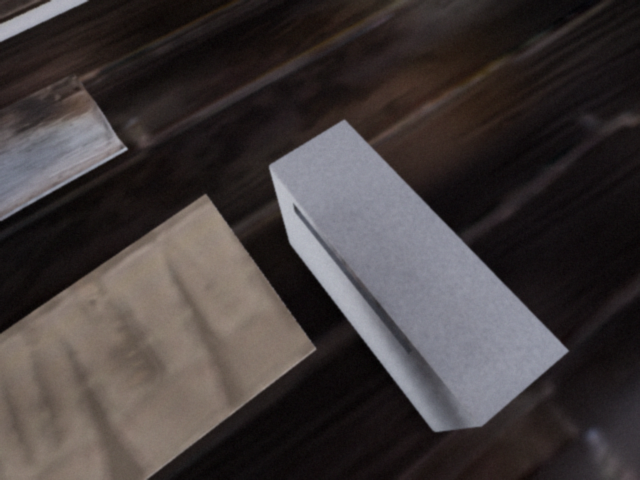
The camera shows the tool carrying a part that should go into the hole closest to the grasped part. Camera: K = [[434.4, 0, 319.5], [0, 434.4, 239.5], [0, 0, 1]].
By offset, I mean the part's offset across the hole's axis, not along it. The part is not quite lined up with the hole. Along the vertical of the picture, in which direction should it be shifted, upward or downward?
Downward
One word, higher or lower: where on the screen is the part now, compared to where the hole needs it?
higher
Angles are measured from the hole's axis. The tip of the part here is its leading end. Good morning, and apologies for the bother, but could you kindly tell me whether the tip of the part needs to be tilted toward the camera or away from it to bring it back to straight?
Away
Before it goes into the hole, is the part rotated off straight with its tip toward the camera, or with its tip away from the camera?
It's rotated with its tip toward the camera.
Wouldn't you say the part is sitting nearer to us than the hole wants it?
Yes
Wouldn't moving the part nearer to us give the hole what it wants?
No
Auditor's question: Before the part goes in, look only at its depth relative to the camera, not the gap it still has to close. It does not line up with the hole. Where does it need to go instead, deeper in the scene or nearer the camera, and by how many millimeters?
Deeper in the scene, 17.5 mm
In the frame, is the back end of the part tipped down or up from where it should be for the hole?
down
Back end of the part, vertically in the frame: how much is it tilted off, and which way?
2°, down
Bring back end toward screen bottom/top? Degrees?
Toward screen top, 2°
